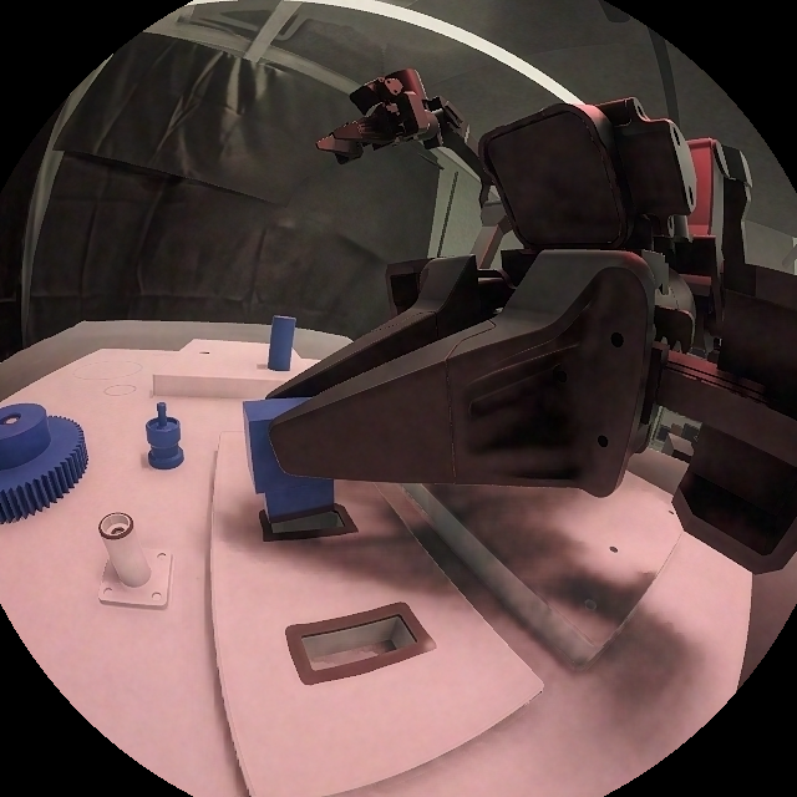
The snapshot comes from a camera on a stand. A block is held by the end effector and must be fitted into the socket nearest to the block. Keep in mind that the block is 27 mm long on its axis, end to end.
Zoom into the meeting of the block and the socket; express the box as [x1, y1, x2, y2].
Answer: [170, 370, 390, 590]
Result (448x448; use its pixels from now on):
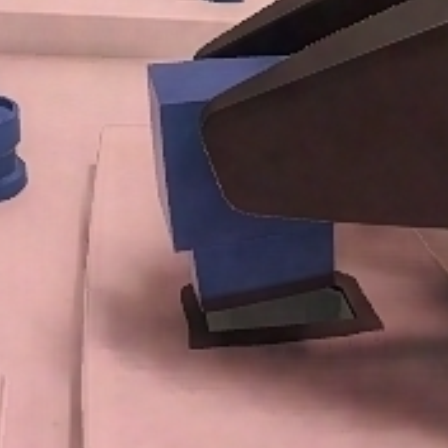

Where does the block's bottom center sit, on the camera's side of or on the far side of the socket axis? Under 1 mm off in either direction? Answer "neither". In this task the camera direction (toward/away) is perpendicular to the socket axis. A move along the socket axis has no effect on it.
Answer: neither

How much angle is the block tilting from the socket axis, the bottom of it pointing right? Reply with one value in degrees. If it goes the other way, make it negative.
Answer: +5

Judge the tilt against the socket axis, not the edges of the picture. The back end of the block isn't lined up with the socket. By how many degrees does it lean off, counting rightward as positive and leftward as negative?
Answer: -5°

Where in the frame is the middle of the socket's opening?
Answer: (276, 300)

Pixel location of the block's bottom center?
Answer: (260, 281)

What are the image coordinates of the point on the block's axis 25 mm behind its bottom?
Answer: (250, 89)

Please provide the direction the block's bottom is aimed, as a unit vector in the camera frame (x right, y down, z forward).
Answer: [-0.09, 0.95, 0.29]

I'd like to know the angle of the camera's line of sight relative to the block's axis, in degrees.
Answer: 53 degrees

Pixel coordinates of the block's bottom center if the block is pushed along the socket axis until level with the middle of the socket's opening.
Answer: (260, 300)

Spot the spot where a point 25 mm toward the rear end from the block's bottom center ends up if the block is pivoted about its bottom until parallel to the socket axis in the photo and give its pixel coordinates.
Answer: (271, 90)
